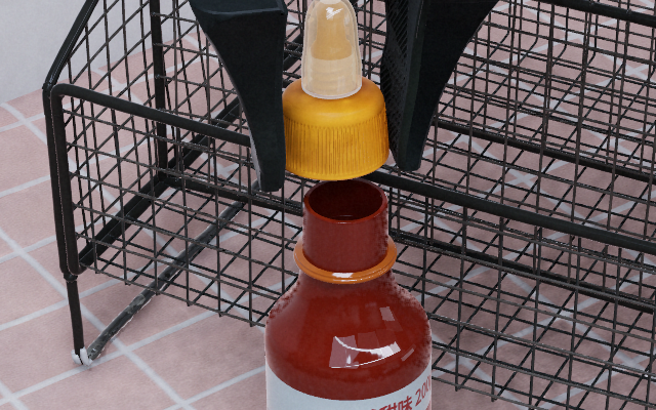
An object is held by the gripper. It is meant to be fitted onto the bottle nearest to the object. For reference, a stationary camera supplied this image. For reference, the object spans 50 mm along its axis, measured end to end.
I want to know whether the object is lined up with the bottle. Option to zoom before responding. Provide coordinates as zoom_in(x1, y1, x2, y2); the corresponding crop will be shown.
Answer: zoom_in(110, 0, 500, 390)
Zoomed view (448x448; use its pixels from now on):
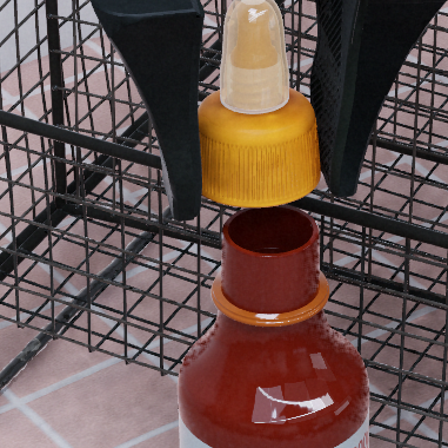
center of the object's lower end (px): (255, 178)
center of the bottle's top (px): (270, 229)
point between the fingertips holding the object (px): (257, 183)
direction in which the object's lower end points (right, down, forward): [0.03, 0.88, 0.48]
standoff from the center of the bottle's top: 12.3 mm
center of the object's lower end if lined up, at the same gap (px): (270, 188)

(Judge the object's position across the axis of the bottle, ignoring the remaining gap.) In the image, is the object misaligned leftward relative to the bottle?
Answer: Yes

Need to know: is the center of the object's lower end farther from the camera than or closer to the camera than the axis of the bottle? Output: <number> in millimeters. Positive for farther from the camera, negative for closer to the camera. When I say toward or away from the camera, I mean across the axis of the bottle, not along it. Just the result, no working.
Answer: 4.7

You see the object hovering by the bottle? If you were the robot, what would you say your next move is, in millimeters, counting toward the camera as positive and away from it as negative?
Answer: +4.7 mm

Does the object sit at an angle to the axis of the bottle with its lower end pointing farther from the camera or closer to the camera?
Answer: closer

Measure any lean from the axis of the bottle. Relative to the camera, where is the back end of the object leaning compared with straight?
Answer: Away from the camera
